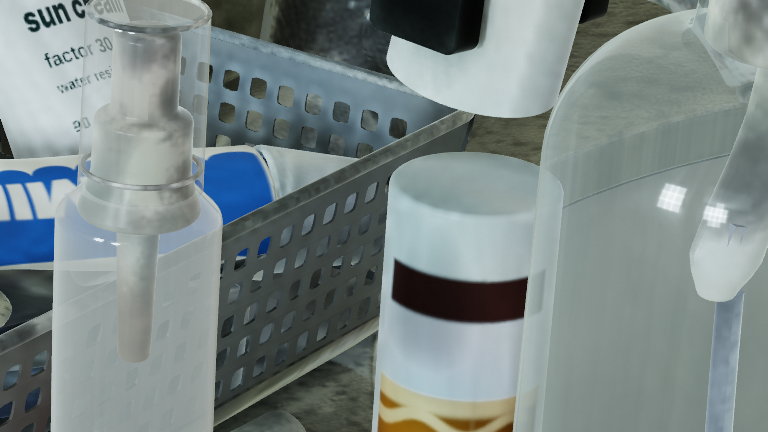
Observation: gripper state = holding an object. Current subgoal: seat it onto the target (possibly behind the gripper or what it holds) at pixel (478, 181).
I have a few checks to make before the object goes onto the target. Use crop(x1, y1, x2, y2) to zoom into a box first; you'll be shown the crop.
crop(330, 0, 660, 330)
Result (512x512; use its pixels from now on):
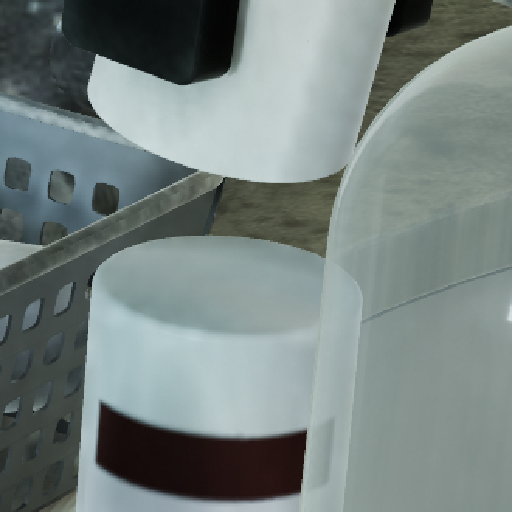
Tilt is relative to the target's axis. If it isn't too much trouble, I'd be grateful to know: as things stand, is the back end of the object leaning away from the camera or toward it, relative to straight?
Toward
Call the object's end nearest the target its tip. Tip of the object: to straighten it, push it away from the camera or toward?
Toward
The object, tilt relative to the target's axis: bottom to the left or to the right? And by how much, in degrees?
9° left
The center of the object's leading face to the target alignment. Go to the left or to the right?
Right
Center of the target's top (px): x=229, y=281
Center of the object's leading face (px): x=220, y=120
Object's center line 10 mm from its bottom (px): x=240, y=47
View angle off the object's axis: 68°
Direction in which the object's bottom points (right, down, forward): [-0.22, 0.88, 0.43]
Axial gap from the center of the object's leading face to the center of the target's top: 21.3 mm
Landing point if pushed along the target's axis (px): x=208, y=278
